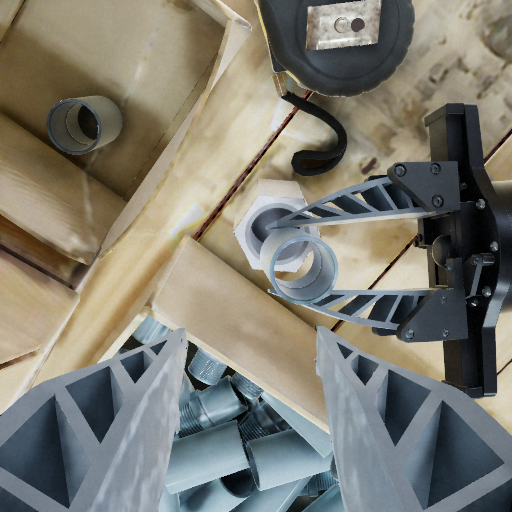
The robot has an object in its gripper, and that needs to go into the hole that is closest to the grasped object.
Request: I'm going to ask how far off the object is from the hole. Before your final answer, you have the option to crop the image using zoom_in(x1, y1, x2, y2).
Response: zoom_in(240, 160, 400, 320)
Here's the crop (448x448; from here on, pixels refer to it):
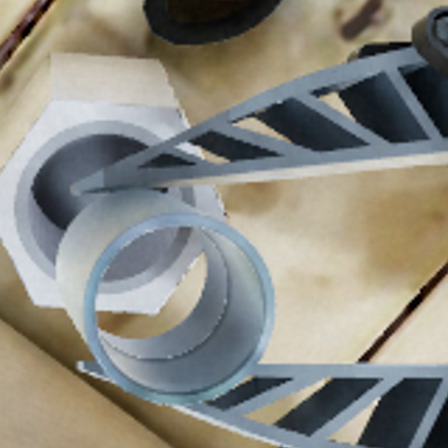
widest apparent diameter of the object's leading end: 162 px
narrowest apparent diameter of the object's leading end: 158 px

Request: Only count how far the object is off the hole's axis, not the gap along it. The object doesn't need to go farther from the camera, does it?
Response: No, it doesn't.

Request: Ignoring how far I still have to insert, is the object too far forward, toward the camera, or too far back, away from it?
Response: It's too far back.
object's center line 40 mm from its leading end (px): (171, 301)

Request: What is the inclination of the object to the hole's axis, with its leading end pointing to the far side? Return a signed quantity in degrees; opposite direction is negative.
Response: +10
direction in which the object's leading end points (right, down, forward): [-0.07, -0.12, 0.99]
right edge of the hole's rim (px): (181, 196)
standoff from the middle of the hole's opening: 35.0 mm
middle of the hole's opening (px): (104, 209)
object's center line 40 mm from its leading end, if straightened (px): (150, 350)

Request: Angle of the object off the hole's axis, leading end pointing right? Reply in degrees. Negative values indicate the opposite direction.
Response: -6
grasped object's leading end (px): (136, 269)

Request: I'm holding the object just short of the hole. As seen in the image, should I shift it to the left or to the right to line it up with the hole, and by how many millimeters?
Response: To the left, 4.0 mm
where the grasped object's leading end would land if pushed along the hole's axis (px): (126, 214)
